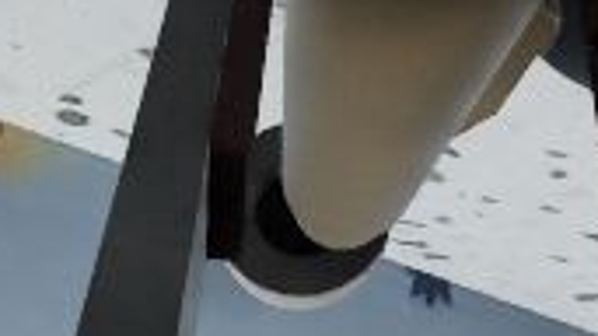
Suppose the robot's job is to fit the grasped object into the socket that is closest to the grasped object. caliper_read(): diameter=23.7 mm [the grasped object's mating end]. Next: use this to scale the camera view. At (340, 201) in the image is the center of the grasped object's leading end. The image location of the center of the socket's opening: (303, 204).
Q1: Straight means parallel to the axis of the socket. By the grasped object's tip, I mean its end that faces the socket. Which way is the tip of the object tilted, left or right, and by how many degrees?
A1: Left, 3.5 degrees

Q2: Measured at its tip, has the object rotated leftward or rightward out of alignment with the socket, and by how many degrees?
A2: Leftward, 3.5°

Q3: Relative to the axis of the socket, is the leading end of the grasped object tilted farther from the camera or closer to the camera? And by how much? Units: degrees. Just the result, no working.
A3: Farther, 1.1°

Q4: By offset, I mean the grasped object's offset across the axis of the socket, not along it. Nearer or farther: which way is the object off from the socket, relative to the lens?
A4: Nearer

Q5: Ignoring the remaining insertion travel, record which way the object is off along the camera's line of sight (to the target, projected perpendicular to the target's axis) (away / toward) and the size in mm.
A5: Toward, 3 mm
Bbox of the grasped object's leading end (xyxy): [292, 154, 388, 251]
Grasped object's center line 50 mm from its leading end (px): (362, 130)
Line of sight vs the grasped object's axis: 16.0°
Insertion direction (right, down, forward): [-0.07, 0.51, 0.86]
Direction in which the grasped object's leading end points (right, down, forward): [-0.14, 0.49, 0.86]

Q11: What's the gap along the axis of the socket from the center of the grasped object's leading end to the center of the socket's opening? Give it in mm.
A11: Unclear at this size: roughly 5 to 31 mm. A closer look would settle it.
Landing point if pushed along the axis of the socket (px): (339, 215)
